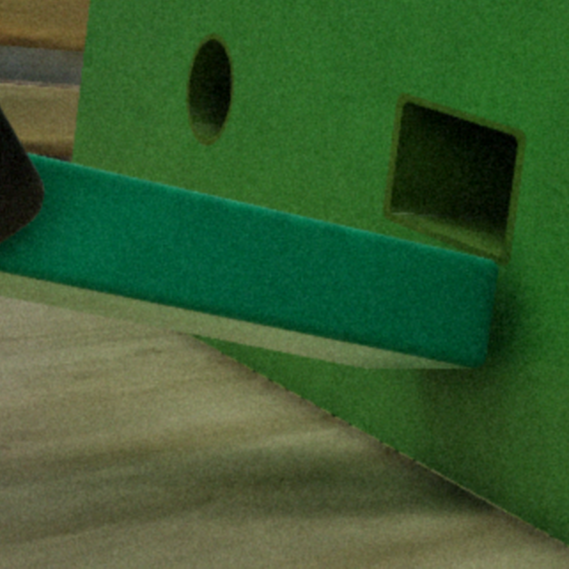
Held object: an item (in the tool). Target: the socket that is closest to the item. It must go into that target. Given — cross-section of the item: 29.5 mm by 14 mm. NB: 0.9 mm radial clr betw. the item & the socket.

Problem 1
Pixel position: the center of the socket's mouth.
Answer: (451, 176)
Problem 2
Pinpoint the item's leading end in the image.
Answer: (434, 317)
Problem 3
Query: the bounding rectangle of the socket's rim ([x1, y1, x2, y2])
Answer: [389, 100, 518, 258]
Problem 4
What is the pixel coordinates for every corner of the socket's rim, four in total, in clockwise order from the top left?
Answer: (403, 100), (518, 137), (502, 258), (389, 213)
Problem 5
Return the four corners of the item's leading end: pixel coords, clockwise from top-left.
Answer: (384, 268), (504, 260), (488, 370), (369, 370)
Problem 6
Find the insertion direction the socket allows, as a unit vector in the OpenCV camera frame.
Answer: [0.85, 0.05, 0.53]
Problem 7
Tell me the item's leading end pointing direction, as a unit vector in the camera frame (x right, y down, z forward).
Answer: [0.82, 0.21, 0.54]
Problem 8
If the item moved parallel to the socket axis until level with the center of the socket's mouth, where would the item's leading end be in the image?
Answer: (458, 317)
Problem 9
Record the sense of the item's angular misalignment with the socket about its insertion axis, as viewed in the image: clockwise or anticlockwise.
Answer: anticlockwise
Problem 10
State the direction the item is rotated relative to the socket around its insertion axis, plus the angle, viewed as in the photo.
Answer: counterclockwise, 13.8°
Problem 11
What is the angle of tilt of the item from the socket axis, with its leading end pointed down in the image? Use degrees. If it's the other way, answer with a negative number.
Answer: 9.1
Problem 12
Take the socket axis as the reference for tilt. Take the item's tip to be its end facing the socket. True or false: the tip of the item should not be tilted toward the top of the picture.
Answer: False
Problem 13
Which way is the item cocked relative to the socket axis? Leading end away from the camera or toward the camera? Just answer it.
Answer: Away
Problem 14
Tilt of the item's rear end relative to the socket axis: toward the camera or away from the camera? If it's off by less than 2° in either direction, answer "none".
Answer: none
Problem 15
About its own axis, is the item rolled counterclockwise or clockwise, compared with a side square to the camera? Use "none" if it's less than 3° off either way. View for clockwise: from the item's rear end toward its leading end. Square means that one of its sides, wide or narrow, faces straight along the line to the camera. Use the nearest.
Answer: Counterclockwise
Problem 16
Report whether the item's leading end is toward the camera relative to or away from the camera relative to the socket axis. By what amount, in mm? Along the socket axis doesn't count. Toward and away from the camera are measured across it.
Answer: Toward, 3 mm
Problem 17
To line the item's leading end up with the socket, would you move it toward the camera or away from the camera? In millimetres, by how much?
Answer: Away, 3 mm
